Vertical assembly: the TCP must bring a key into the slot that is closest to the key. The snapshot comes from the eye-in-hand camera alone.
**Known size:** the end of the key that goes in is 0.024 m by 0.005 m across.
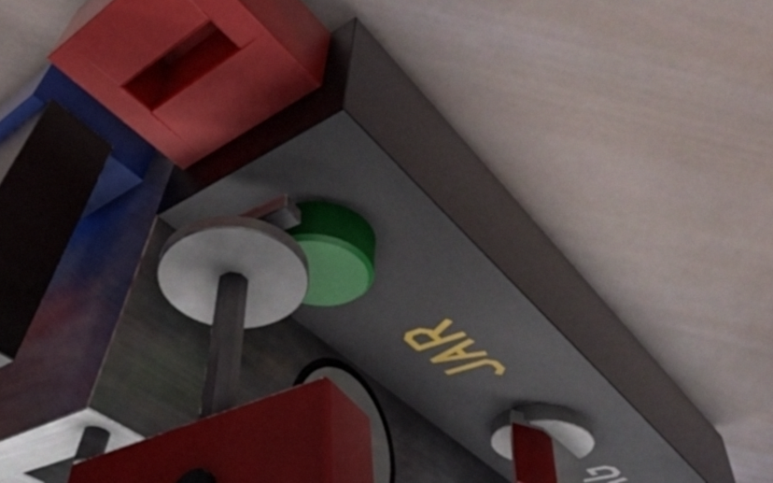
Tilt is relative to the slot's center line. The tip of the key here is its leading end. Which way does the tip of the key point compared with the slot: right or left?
Left
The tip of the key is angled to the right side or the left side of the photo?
It is angled to the left side.
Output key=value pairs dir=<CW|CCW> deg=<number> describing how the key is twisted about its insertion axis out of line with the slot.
dir=CW deg=9
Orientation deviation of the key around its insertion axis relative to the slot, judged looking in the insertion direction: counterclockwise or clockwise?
clockwise
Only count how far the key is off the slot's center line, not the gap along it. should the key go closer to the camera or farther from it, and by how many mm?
closer to the camera, 8 mm
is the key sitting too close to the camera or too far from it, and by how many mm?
too far from the camera, 8 mm
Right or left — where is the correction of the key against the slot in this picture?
Left
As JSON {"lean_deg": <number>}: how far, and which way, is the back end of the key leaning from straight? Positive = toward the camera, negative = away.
{"lean_deg": 7}
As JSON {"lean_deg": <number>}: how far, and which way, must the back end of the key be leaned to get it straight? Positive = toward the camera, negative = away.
{"lean_deg": -7}
